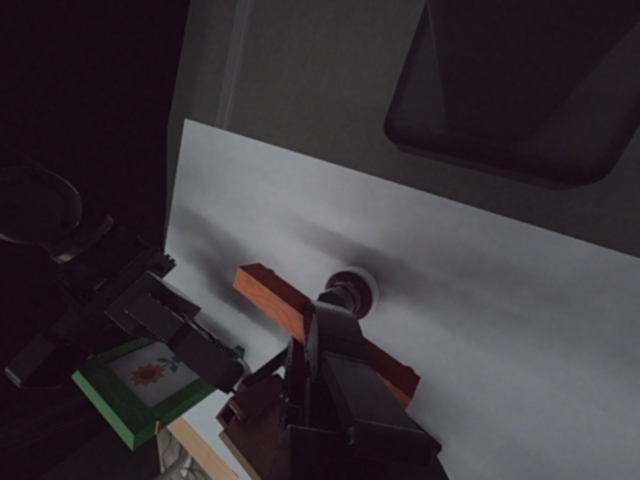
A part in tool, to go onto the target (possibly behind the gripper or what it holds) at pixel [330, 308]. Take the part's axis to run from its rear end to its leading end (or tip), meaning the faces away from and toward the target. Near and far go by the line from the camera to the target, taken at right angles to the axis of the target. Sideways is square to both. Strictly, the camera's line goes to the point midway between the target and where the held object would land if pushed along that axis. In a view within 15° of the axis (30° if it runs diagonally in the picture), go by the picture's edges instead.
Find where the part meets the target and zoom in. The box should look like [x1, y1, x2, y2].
[230, 220, 460, 450]
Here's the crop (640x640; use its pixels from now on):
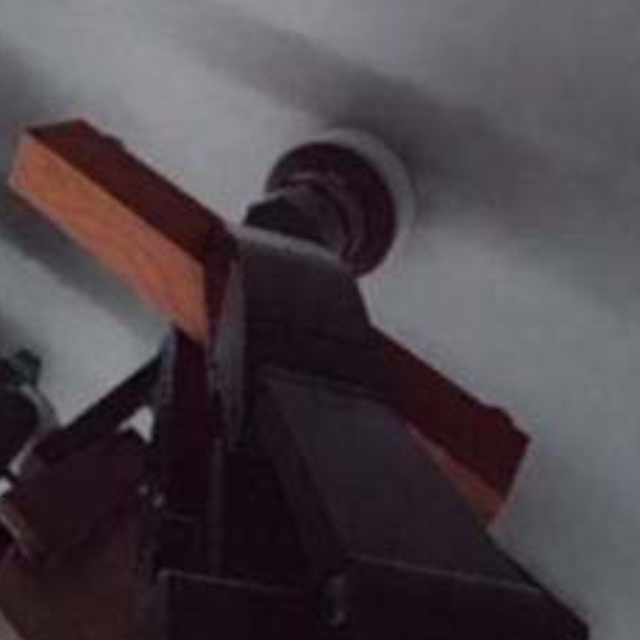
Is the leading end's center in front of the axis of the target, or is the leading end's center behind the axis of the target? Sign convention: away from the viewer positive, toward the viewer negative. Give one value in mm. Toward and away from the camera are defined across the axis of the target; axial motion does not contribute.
-2.1
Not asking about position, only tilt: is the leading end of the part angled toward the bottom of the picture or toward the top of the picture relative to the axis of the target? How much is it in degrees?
down, 4°
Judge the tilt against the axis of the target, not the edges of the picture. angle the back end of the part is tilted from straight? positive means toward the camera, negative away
-3°
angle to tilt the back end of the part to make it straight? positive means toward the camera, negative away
+3°
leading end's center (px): [283, 260]
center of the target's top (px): [280, 246]
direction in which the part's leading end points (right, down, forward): [0.54, -0.07, 0.84]
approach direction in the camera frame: [0.47, -0.09, 0.88]
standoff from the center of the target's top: 6.1 mm
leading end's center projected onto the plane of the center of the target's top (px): [292, 253]
